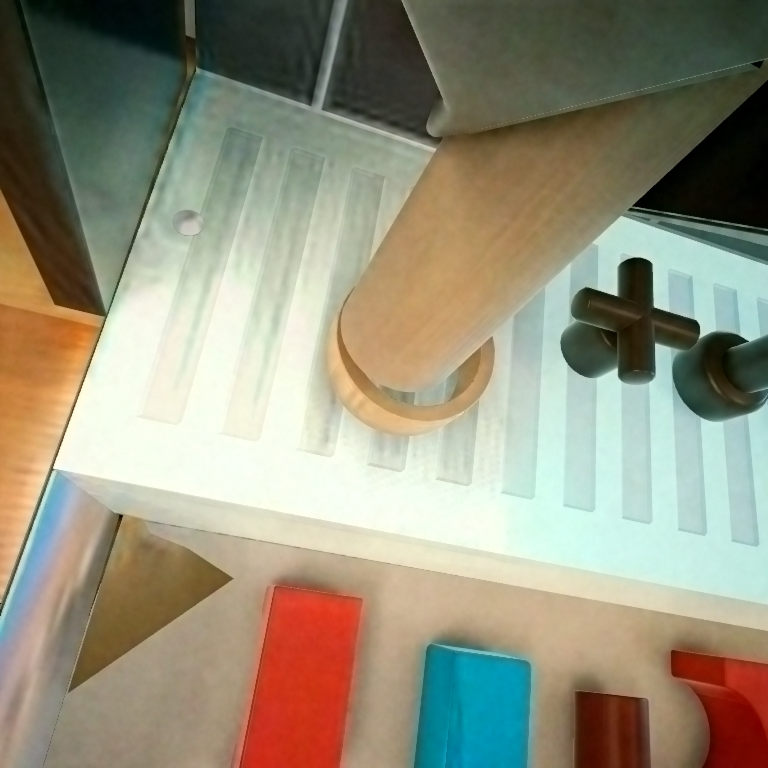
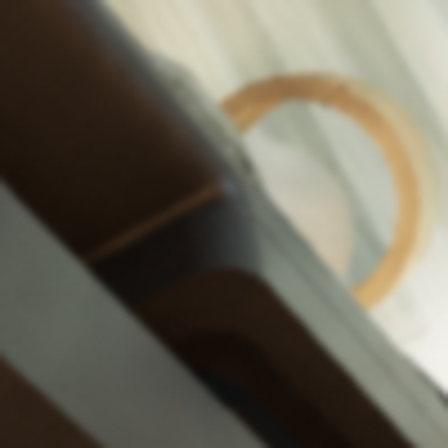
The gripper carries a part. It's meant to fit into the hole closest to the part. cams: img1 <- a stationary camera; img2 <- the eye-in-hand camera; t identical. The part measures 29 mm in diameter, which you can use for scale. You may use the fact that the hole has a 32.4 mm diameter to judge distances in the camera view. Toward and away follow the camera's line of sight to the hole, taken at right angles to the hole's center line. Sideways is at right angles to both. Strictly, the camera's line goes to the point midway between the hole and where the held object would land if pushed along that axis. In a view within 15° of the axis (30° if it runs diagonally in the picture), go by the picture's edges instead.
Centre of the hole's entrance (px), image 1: (418, 340)
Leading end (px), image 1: (399, 335)
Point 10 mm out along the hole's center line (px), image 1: (433, 323)
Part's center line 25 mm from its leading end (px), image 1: (450, 273)
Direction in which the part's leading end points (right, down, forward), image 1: [-0.37, 0.42, 0.83]
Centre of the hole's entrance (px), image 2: (295, 204)
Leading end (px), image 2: (264, 235)
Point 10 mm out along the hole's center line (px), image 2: (275, 212)
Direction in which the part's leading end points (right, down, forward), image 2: [0.35, 0.11, 0.93]
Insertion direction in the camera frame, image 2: [0.35, -0.05, 0.94]
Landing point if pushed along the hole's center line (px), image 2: (271, 231)
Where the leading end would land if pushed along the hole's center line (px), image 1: (395, 341)
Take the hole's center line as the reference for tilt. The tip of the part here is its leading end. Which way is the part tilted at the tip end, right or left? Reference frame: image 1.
Left
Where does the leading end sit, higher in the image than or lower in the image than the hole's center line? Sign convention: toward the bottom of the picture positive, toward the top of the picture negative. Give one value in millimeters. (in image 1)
1
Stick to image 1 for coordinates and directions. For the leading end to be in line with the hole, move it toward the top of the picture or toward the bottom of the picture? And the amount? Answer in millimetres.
Up, 1 mm
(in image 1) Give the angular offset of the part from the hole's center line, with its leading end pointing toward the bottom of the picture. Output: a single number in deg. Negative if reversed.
7
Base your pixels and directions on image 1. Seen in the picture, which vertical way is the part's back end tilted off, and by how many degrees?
Up, 7°
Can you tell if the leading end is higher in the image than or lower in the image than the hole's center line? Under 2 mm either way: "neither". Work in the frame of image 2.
Lower
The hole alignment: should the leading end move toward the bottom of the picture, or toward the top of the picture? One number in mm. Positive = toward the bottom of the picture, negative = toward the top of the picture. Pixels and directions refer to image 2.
-2
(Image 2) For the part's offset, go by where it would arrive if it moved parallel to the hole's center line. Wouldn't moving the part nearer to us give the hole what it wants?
Yes
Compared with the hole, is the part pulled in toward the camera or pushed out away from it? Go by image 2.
Pushed out
